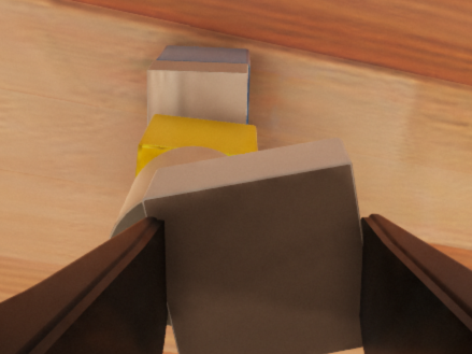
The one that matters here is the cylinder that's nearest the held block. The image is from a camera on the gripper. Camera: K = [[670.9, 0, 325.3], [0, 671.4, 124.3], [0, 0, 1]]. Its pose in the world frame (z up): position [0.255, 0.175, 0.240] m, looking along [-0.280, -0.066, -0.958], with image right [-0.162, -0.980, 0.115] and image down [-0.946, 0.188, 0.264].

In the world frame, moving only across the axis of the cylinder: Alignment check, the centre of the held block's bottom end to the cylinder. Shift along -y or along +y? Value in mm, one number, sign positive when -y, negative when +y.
-18
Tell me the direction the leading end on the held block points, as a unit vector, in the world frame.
[-0.03, -0.01, -1.00]
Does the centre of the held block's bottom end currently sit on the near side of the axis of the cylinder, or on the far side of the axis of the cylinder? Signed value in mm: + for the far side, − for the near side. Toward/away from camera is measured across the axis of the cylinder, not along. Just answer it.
-17
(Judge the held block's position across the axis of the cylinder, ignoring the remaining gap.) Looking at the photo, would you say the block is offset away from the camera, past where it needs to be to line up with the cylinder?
No
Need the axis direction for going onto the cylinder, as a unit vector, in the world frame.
[0.00, 0.00, -1.00]
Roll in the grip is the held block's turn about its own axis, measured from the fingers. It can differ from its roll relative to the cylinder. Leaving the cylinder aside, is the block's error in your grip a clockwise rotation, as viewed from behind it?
No
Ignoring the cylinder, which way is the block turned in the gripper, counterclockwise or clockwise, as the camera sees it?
It's turned counterclockwise in the gripper.
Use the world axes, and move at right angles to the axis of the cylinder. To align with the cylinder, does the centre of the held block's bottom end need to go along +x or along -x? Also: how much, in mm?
12 mm -x
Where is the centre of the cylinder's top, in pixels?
[183, 261]
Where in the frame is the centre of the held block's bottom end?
[264, 235]
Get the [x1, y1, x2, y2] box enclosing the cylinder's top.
[104, 189, 259, 328]
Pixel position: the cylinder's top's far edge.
[179, 329]
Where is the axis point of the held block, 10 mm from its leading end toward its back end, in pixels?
[265, 262]
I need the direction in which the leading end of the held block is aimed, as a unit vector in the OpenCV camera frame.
[-0.10, -0.24, 0.97]
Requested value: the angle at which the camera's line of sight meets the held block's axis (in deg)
23.3
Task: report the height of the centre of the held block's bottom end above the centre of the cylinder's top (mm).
23
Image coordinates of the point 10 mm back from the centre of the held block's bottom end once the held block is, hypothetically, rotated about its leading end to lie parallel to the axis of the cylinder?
[266, 263]
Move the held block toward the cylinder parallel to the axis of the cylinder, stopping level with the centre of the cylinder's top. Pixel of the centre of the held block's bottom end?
[261, 186]
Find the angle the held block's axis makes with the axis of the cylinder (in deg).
1.7
